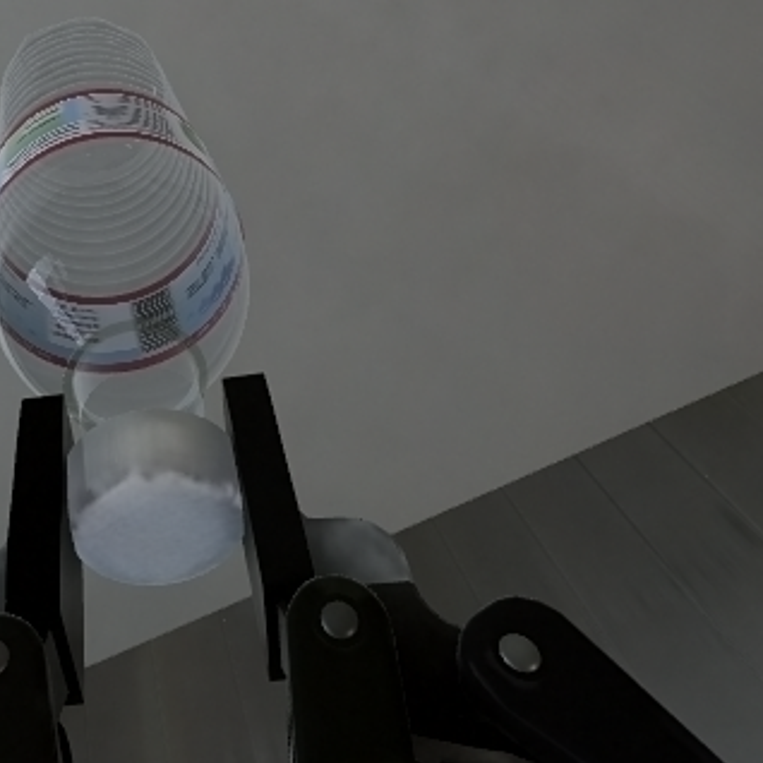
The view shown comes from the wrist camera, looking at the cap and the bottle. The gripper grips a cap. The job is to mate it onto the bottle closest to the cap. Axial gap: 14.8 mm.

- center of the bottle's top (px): (142, 419)
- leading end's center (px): (151, 469)
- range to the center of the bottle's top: 16.0 cm
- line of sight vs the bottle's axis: 40°
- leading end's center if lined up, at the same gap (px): (153, 479)
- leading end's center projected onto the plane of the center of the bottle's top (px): (140, 410)
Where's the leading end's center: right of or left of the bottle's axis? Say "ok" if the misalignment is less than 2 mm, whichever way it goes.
ok
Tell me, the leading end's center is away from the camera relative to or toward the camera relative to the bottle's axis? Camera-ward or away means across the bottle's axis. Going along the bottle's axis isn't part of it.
toward
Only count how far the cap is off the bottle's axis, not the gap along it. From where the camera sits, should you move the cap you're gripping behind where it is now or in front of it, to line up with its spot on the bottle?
Behind
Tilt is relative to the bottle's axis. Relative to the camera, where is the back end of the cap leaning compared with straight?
Away from the camera
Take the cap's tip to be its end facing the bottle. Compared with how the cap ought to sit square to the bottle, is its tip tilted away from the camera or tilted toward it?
Toward it
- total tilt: 8°
